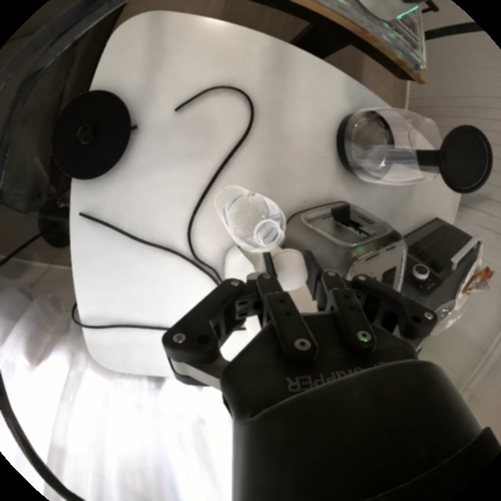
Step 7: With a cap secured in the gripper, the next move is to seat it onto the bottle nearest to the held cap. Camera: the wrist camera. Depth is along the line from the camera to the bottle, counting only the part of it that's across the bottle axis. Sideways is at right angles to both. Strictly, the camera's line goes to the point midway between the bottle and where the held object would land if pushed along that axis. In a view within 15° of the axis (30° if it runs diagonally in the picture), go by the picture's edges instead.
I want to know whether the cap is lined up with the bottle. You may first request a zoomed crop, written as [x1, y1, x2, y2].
[230, 200, 330, 300]
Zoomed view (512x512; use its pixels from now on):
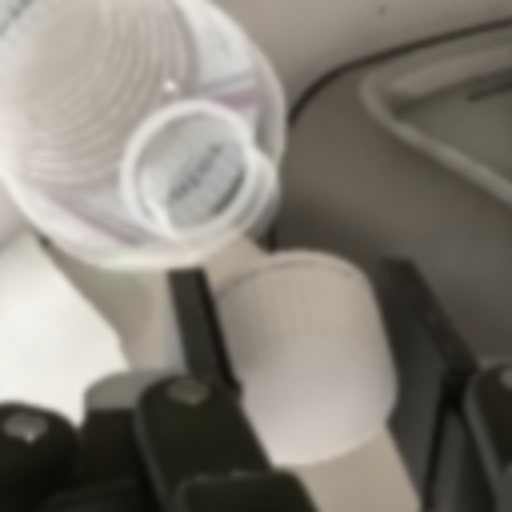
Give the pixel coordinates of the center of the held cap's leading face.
[287, 319]
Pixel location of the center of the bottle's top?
[223, 201]
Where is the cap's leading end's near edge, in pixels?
[232, 271]
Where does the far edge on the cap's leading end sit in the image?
[337, 363]
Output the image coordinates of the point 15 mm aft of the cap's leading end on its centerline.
[302, 392]
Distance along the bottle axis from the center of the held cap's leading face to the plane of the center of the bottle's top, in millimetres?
38.3 mm
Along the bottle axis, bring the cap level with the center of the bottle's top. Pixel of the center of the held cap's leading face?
[198, 230]
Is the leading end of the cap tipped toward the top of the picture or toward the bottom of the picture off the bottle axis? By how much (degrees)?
up, 23°
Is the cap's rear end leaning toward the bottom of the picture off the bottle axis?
yes
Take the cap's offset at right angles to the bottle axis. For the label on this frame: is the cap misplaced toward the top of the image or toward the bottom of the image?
Bottom
